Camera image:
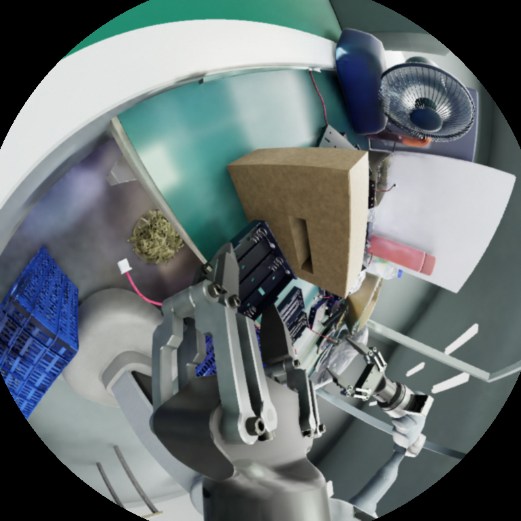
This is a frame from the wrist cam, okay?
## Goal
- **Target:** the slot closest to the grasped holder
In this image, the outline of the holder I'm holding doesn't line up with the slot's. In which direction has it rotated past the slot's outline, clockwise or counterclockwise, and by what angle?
Counterclockwise, 13°.
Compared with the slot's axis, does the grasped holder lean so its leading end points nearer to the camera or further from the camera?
nearer
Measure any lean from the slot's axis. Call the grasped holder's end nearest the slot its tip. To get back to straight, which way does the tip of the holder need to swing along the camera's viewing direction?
Away from the camera
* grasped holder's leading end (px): (278,250)
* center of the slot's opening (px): (302,247)
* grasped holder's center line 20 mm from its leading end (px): (261,267)
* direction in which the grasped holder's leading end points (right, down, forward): [0.67, -0.68, 0.30]
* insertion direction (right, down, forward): [0.64, -0.66, 0.40]
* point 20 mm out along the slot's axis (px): (289,263)
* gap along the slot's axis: 18.9 mm
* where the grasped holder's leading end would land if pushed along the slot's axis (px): (291,236)
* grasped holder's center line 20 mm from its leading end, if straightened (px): (262,267)
